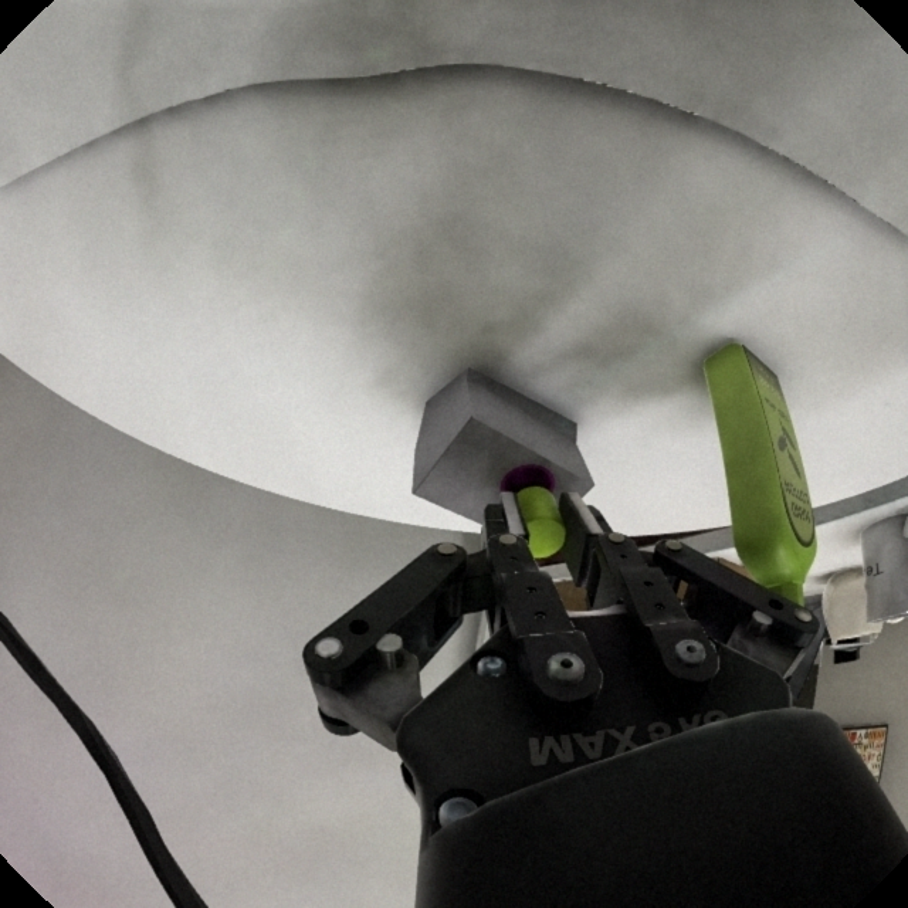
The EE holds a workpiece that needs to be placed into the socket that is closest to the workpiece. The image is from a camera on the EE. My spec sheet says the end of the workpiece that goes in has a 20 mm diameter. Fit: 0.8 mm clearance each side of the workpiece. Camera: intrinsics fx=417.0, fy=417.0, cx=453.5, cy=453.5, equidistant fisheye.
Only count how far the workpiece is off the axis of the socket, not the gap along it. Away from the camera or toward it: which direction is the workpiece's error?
Away from the camera.
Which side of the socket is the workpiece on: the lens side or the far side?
the far side
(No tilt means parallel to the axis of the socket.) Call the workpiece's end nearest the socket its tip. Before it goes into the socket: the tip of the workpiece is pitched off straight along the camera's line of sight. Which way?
Away from the lens
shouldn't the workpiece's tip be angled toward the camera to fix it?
yes
